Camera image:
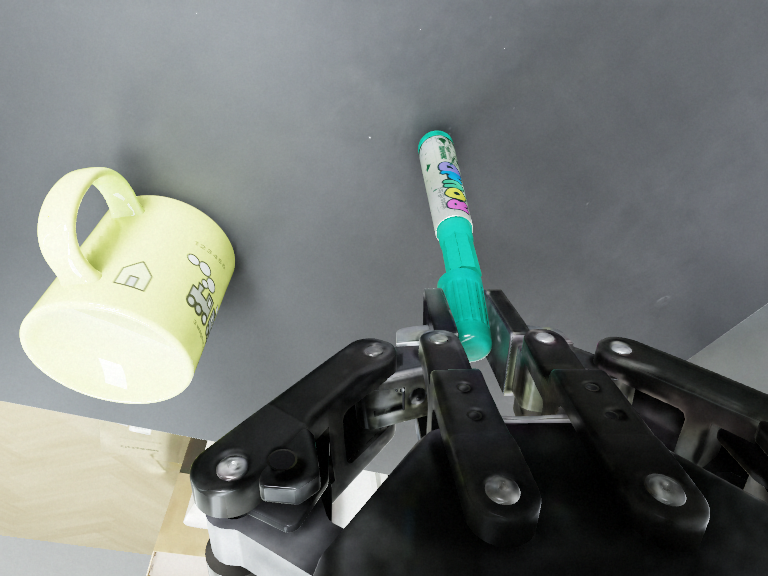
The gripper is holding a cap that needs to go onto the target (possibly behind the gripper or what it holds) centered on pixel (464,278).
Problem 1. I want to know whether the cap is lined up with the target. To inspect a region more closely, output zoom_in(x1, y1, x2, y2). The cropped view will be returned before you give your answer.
zoom_in(380, 240, 520, 380)
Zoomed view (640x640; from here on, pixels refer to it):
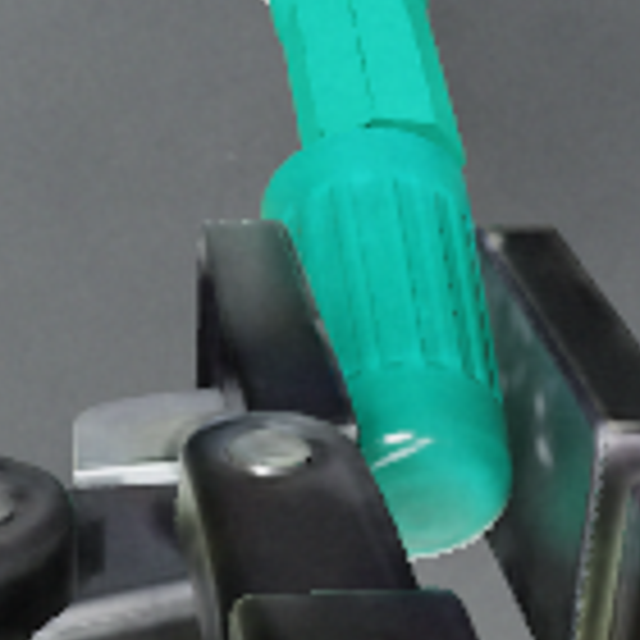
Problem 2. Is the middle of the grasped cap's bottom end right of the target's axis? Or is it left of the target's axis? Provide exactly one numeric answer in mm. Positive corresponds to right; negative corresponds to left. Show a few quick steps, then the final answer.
Leading end at (361, 203), target at (387, 175)
Gap along the axis ≈ 1.2 mm
Pushed straight on, it lands at (359, 194)
Its miss has a component of 31.6 px left
Scale that way ≈ 12.03 px/mm
Offset = 31.6 / 12.03 = 2.6 mm
So: -2.6
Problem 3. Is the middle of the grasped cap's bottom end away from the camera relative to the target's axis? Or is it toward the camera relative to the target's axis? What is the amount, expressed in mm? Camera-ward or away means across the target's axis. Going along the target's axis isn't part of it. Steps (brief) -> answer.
Leading end at (361, 203), target at (387, 175)
Gap along the axis ≈ 1.2 mm
Pushed straight on, it lands at (359, 194)
Its miss has a component of 12.7 px away from the camera
Scale that way ≈ 8.74 px/mm
Offset = 12.7 / 8.74 = 1.5 mm
So: away, 1.5 mm
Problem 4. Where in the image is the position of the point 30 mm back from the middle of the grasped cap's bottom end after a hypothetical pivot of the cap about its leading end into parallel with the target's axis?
(417, 476)
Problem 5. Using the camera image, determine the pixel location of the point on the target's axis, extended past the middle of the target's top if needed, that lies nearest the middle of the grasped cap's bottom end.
(390, 184)
